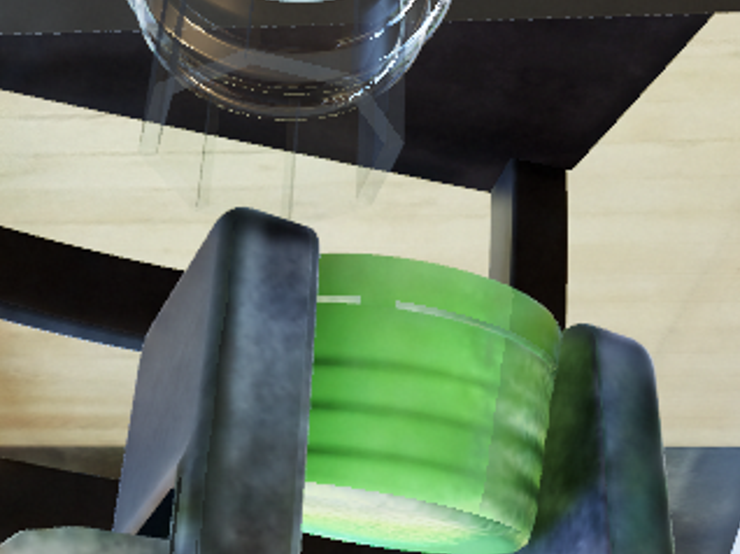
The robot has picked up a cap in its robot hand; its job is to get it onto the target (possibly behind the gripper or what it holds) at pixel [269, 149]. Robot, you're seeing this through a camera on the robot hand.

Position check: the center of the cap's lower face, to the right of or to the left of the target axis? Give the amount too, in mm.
11 mm right
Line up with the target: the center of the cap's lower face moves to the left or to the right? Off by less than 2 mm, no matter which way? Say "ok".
left
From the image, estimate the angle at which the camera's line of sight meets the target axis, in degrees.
49
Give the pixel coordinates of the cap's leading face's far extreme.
(397, 355)
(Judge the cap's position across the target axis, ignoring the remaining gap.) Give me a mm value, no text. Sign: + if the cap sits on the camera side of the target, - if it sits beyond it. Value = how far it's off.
-10
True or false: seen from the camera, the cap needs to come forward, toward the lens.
True
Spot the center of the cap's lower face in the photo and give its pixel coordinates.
(401, 312)
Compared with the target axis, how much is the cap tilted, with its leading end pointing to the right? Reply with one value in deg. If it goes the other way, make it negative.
7
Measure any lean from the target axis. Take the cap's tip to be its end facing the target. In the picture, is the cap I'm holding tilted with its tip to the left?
No
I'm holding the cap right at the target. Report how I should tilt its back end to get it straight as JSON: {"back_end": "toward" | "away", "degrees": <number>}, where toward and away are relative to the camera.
{"back_end": "toward", "degrees": 17}
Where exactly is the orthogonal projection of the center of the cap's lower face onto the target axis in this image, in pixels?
(262, 229)
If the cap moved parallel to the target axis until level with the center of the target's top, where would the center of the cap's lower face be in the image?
(402, 235)
